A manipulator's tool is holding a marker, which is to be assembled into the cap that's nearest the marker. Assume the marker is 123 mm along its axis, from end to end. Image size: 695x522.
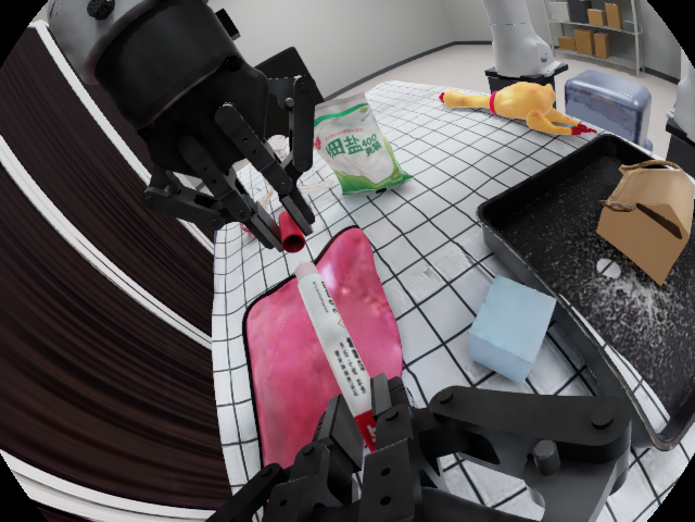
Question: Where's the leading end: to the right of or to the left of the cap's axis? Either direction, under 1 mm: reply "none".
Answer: Right
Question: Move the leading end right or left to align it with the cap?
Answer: Left
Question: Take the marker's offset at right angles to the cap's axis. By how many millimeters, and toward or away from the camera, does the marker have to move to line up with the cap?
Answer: 4.0 mm away from the camera.
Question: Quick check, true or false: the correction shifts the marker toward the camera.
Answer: False
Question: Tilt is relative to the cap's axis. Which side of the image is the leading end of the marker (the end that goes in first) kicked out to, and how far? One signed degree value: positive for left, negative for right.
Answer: 5.1°
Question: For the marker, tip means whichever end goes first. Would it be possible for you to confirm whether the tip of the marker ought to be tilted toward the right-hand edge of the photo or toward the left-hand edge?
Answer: It ought to be tilted toward the right-hand edge.
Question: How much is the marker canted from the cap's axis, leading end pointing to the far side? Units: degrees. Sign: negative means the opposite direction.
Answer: -14.4
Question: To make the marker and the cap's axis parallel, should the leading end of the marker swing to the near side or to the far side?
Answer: Far side
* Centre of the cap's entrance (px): (293,243)
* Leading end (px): (301,261)
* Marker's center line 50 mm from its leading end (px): (332,334)
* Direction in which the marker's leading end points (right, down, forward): [-0.40, -0.75, 0.53]
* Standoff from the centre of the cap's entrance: 25.1 mm
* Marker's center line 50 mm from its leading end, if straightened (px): (321,326)
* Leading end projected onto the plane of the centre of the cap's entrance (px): (294,238)
